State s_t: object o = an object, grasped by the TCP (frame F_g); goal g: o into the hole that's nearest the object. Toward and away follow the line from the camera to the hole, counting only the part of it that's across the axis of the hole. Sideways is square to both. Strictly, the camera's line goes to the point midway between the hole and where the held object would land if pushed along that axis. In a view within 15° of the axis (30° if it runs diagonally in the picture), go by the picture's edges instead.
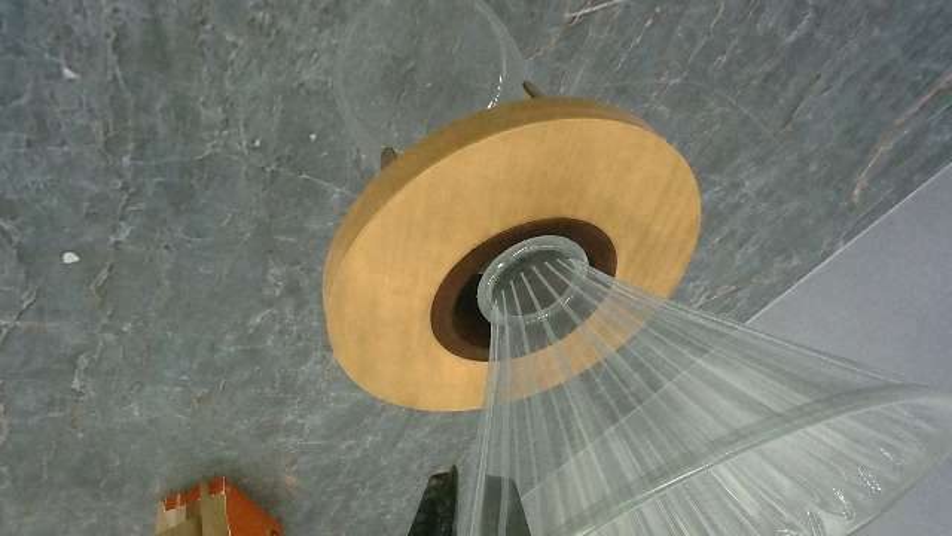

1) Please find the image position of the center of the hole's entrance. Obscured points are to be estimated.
[527, 298]

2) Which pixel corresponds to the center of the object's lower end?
[532, 281]

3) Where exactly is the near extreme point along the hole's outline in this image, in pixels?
[501, 253]

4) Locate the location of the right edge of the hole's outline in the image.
[594, 262]

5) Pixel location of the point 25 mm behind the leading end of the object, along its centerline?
[569, 345]

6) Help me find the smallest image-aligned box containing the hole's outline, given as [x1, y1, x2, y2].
[455, 240, 595, 347]

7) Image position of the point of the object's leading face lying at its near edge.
[511, 244]

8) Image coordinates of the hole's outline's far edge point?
[547, 334]

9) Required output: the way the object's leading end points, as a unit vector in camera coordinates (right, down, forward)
[-0.30, -0.62, 0.72]

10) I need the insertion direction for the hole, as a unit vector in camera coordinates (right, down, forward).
[-0.31, -0.67, 0.68]

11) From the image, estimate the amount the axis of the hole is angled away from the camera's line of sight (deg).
53

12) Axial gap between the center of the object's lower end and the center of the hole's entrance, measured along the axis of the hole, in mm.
5 mm

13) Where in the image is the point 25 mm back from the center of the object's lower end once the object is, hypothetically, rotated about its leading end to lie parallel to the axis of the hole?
[570, 349]

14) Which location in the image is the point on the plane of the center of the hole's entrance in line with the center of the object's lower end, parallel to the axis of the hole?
[525, 270]

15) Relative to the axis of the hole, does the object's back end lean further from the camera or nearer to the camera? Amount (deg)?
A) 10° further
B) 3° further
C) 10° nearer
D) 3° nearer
D

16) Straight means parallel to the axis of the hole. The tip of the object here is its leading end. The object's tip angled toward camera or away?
away

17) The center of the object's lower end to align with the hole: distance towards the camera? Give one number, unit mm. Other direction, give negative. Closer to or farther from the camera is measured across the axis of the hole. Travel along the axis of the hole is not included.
-12

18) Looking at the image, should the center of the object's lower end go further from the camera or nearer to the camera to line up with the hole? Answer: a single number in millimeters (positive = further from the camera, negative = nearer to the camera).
+12
